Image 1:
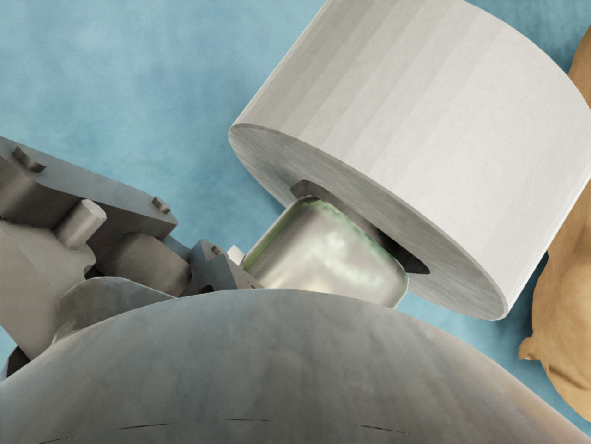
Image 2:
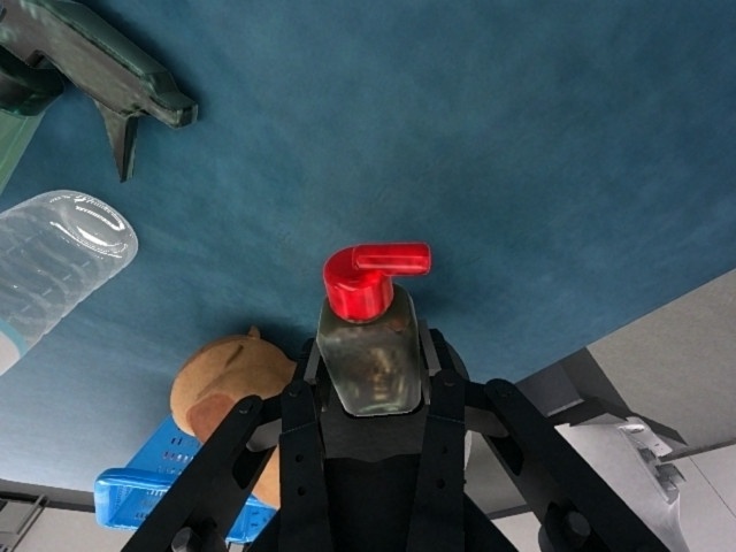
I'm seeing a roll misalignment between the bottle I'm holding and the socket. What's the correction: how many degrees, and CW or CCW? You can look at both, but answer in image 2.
2° CW

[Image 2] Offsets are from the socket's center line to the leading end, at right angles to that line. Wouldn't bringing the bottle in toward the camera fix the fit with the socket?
No

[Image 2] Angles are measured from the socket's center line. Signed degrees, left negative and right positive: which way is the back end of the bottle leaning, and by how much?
+4°
